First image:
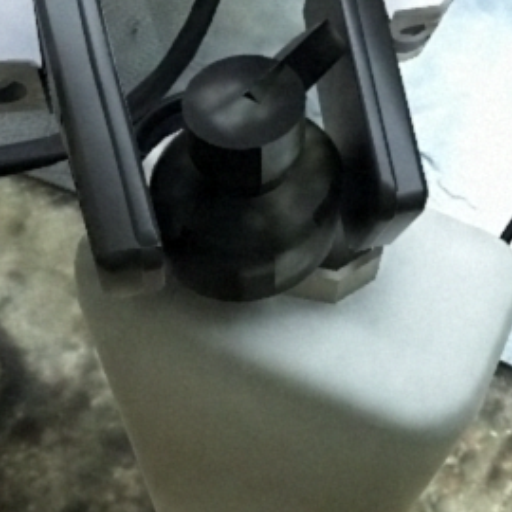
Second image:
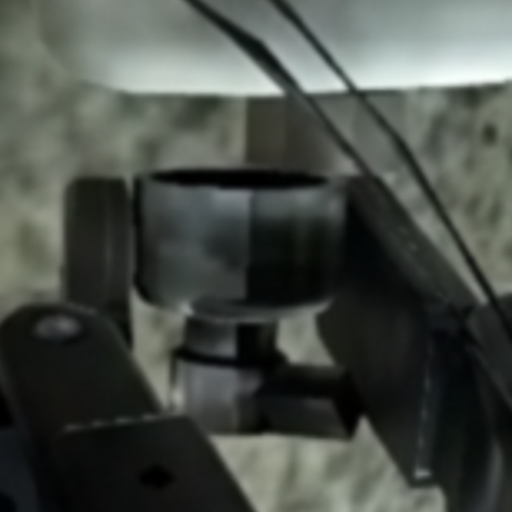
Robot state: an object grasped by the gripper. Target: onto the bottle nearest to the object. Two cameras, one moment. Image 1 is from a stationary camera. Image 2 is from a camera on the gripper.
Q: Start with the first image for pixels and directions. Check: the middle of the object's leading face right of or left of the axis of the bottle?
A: Left
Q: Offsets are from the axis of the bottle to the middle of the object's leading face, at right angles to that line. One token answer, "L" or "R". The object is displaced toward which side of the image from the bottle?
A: L
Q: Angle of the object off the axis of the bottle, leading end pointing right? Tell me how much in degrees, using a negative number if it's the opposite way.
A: 0.9
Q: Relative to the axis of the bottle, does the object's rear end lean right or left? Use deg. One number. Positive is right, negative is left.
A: -0.9
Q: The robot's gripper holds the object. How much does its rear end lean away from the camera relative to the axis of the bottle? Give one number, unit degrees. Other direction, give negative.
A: -0.2
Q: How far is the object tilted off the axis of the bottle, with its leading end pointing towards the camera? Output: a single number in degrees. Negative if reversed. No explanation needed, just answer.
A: -0.2
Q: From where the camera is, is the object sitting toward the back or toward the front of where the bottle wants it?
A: front
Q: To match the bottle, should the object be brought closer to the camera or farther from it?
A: Farther
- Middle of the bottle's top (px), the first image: (324, 219)
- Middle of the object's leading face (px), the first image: (250, 226)
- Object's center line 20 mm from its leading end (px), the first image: (247, 150)
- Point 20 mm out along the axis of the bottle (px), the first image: (334, 145)
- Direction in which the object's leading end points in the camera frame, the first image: [-0.19, 0.50, 0.84]
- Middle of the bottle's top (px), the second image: (325, 163)
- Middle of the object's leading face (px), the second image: (238, 173)
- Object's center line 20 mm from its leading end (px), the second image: (229, 337)
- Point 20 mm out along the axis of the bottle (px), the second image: (318, 325)
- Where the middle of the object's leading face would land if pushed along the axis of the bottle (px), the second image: (239, 162)
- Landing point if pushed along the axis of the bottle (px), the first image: (250, 230)
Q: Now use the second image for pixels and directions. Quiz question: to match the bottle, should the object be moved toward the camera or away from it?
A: Away from it
